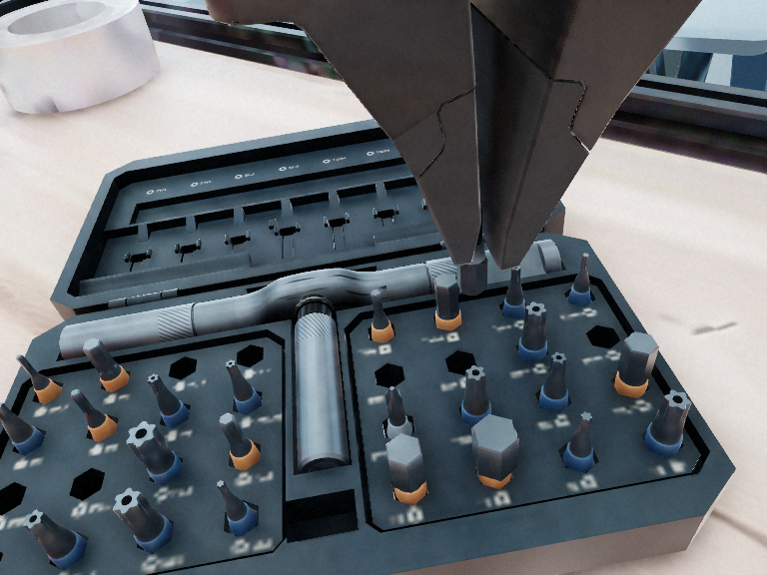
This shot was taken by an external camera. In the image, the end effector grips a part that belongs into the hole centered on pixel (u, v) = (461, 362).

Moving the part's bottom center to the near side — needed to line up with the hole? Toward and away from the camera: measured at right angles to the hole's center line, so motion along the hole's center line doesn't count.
Yes

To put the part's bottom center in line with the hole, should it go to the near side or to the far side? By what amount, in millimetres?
Near side, 10 mm

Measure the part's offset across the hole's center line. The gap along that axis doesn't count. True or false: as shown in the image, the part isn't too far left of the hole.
True

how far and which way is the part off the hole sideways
3 mm right

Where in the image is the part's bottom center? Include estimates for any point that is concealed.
[472, 287]

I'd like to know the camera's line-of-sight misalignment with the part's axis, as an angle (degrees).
47°

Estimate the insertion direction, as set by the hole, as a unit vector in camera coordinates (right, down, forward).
[0.12, 0.73, 0.67]

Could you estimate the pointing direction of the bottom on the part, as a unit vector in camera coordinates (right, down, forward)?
[0.10, 0.74, 0.67]

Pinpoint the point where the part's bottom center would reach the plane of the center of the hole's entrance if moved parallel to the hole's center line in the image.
[473, 332]
